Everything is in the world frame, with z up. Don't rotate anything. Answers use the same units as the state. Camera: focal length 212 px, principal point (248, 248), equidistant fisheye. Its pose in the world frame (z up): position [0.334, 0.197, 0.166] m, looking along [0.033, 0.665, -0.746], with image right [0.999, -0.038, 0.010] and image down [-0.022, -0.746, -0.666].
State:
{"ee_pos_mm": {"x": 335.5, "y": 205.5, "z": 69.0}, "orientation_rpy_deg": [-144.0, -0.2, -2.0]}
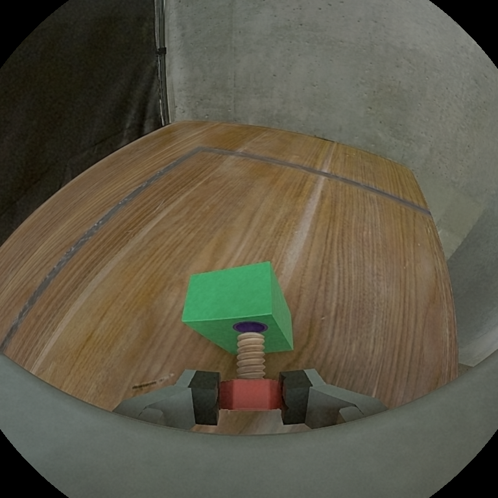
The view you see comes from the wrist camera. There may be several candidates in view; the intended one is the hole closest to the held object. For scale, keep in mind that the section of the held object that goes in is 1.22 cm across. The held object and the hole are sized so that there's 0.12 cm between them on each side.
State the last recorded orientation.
[-144.0, -0.2, -2.0]
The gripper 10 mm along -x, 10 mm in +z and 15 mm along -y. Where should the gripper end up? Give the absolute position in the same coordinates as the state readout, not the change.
{"x": 325.5, "y": 190.5, "z": 79.0}
